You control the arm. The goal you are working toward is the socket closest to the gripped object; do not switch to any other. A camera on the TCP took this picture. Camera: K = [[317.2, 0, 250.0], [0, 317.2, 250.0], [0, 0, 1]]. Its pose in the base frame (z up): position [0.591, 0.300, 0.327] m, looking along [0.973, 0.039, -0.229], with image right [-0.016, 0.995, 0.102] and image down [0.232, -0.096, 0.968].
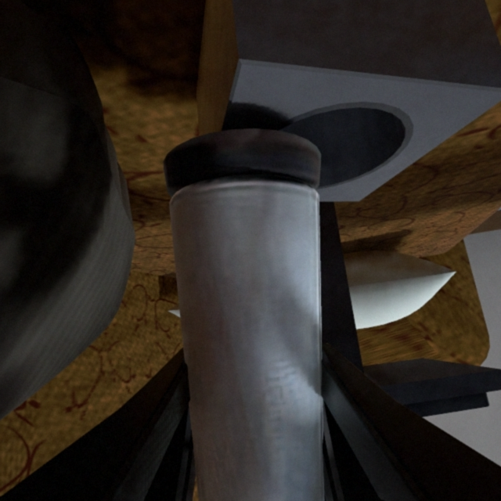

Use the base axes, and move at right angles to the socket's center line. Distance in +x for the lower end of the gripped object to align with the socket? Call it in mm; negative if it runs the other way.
6.7
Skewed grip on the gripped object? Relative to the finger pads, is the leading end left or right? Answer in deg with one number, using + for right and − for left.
-2
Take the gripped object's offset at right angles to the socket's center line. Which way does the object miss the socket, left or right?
left
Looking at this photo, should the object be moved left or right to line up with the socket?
It should be moved right.
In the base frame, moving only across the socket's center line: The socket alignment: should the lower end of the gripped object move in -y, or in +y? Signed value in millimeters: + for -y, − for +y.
-28.1
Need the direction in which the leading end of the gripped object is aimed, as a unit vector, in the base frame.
[-0.09, 0.04, -1.00]
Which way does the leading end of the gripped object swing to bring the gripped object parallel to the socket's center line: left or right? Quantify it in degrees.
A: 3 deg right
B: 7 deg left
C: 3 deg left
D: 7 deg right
C
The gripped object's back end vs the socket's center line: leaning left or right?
Left
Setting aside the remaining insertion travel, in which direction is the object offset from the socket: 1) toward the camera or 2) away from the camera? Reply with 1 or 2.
1
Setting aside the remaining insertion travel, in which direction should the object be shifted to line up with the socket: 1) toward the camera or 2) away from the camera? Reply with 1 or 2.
2
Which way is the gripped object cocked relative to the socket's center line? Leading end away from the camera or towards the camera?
Towards
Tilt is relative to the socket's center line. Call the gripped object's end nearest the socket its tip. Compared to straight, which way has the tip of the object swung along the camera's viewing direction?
Toward the camera
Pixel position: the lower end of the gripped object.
(242, 168)
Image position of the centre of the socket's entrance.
(325, 156)
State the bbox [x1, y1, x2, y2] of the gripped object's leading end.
[163, 127, 320, 193]
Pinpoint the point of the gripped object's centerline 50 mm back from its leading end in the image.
(253, 336)
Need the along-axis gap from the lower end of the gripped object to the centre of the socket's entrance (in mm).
5.1 mm
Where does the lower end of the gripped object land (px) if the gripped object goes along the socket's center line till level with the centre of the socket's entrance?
(241, 153)
